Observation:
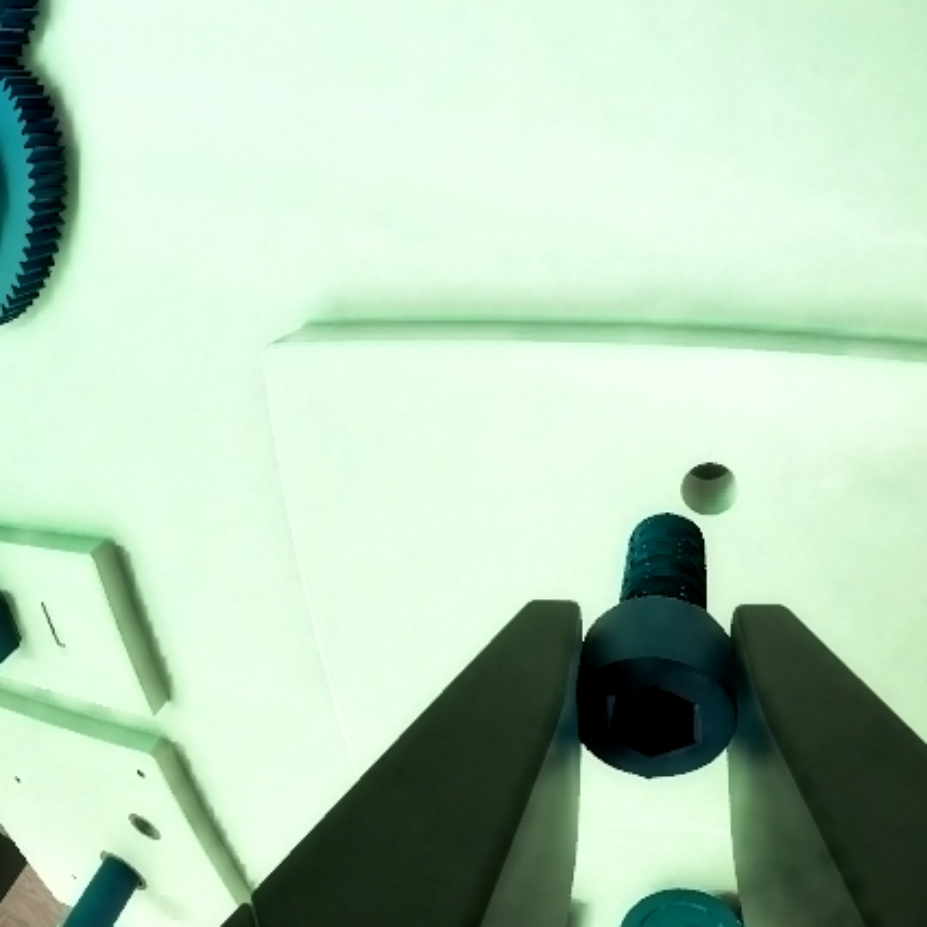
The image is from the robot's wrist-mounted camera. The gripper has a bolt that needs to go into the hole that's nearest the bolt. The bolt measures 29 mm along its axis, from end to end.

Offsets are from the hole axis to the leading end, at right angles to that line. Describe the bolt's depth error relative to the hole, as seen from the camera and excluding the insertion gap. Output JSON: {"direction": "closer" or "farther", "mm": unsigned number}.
{"direction": "closer", "mm": 9.6}
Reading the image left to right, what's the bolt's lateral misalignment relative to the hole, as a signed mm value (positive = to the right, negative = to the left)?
-5.5 mm
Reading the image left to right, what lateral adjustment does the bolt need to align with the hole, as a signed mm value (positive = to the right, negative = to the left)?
+5.5 mm
